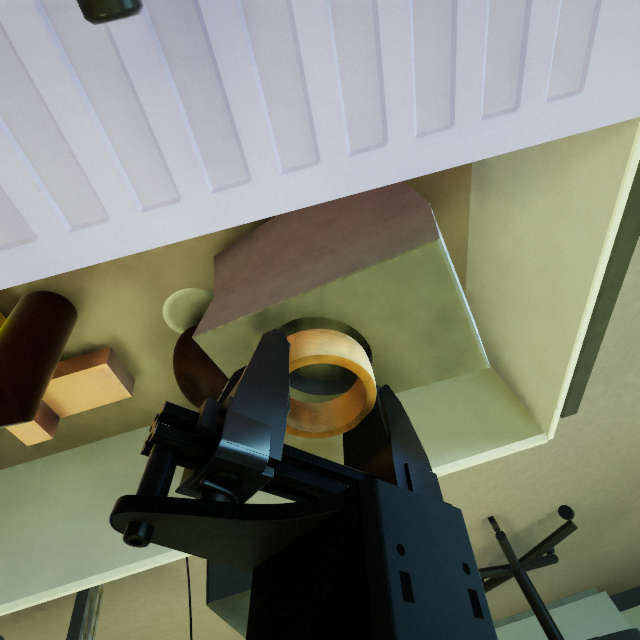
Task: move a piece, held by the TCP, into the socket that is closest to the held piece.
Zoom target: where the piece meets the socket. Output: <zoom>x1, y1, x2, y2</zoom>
<zoom>230, 290, 420, 480</zoom>
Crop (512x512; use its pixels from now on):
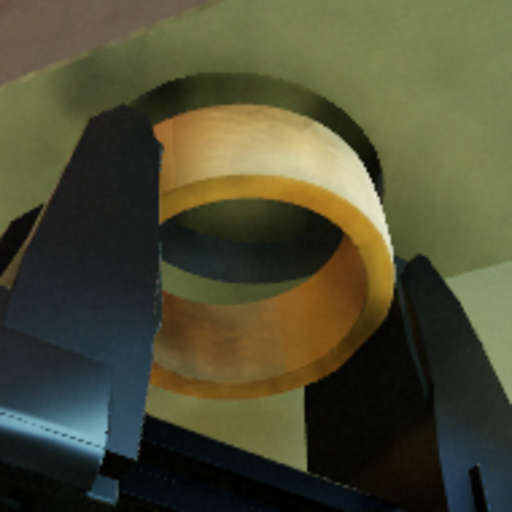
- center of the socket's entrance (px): [239, 186]
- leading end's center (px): [233, 220]
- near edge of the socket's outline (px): [256, 73]
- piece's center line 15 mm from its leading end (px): [241, 297]
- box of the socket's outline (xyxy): [98, 72, 383, 284]
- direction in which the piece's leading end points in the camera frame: [-0.08, -0.55, 0.83]
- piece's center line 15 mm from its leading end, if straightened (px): [220, 303]
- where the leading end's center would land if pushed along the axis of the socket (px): [239, 184]
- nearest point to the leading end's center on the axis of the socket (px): [234, 222]
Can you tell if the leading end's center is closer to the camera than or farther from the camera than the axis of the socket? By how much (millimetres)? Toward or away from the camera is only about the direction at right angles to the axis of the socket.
closer, 0.4 mm
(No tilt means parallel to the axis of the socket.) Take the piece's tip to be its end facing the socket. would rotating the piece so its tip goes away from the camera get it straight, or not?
no
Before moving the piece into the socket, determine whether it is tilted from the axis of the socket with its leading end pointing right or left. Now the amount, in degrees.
left, 9.6°
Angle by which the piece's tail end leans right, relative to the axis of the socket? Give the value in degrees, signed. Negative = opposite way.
9.6
